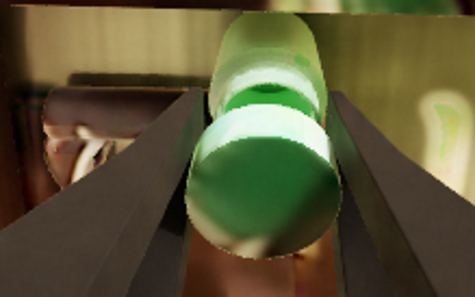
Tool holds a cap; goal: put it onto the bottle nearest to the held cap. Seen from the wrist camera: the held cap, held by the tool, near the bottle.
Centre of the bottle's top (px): (267, 129)
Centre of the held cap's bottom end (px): (264, 163)
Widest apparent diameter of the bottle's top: 110 px
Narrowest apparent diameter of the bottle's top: 96 px
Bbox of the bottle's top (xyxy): [212, 79, 322, 175]
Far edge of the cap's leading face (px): (263, 219)
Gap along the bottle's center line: 10 mm
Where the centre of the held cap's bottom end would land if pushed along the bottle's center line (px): (264, 136)
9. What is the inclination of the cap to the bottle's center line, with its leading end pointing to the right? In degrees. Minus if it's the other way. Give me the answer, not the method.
-1
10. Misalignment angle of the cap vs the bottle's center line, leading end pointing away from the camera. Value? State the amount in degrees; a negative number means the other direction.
-3
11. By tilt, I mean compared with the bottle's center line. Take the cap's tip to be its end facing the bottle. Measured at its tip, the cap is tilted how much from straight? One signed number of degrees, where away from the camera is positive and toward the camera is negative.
-3°
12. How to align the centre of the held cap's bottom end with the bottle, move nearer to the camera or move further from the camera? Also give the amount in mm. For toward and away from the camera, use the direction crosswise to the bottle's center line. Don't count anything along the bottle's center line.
Nearer, 2 mm
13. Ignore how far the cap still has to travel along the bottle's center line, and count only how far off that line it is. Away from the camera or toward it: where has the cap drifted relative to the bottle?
Away from it
